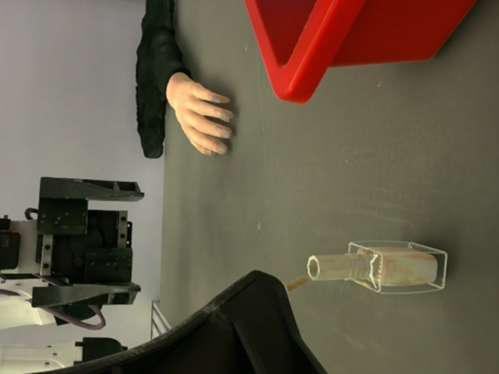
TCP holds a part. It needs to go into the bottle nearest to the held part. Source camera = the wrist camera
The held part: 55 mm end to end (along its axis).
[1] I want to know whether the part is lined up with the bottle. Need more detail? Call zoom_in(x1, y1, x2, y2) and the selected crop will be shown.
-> zoom_in(240, 230, 340, 330)
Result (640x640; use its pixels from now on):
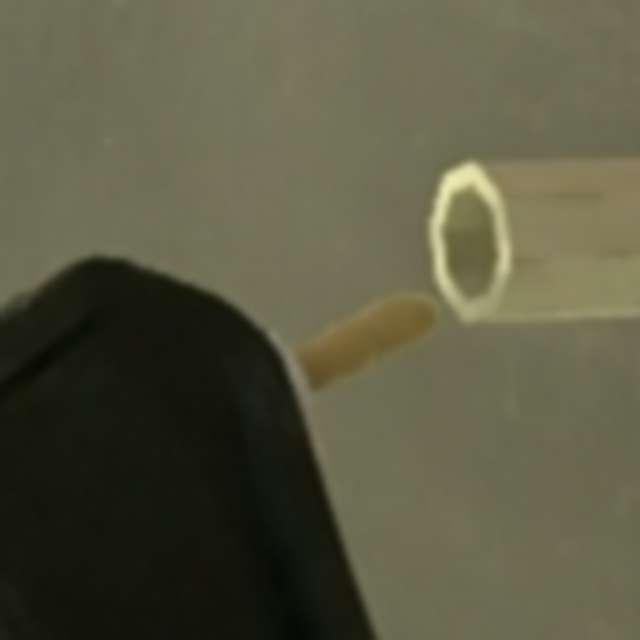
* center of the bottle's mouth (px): (469, 242)
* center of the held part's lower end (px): (424, 307)
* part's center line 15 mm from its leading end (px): (316, 366)
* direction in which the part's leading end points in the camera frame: [0.58, -0.09, 0.81]
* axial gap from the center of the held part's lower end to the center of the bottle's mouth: 3 mm
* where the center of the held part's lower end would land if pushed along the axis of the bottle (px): (456, 306)
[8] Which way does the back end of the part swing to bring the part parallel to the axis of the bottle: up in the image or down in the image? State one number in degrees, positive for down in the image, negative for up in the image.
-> -13
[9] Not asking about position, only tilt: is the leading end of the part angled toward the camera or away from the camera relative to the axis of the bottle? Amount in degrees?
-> away, 32°
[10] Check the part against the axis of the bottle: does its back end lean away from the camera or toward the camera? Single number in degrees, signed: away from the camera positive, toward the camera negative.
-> -32
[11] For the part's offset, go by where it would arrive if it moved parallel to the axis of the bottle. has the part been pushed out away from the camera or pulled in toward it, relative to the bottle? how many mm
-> pushed out away from the camera, 2 mm
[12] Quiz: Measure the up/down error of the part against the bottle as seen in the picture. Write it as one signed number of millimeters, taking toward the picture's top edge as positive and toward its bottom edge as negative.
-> -4 mm
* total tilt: 34°
